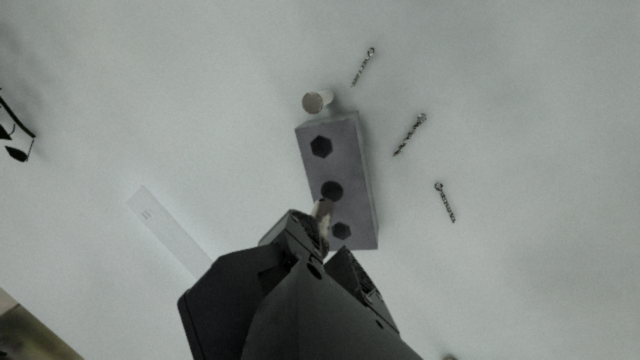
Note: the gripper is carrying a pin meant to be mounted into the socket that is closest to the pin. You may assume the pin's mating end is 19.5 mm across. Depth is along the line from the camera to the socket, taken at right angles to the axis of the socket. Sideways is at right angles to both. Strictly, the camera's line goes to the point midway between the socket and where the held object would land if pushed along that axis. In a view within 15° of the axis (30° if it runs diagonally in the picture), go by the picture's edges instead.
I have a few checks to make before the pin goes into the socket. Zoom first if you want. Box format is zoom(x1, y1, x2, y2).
zoom(280, 150, 380, 250)
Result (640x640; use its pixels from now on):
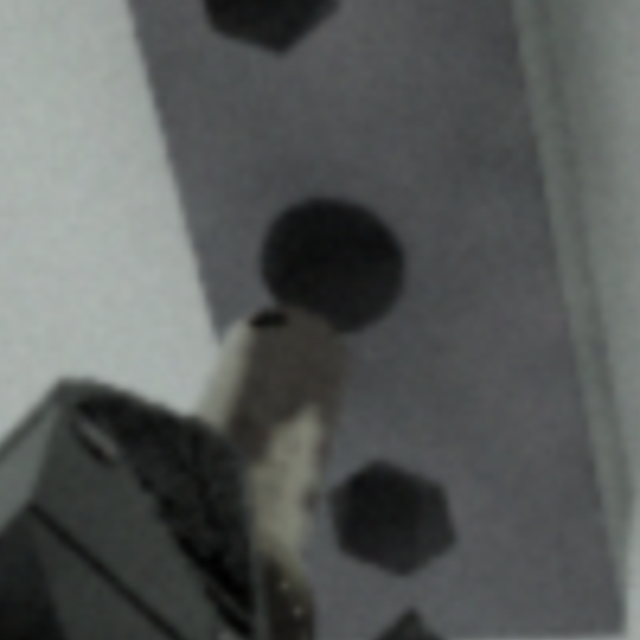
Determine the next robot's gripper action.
Tilt the pin's back end 4° away from the camera, pivoting on its leading end. Move the pin 2 mm towards the camera. Then slide it straight in.
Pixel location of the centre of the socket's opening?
(331, 266)
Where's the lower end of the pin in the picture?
(286, 366)
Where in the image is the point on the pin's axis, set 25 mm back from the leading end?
(255, 450)
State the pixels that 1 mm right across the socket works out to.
6.2
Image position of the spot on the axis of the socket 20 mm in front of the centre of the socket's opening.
(306, 323)
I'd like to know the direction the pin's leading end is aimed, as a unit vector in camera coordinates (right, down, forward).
[0.18, -0.34, 0.92]
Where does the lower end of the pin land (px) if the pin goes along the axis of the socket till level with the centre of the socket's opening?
(327, 274)
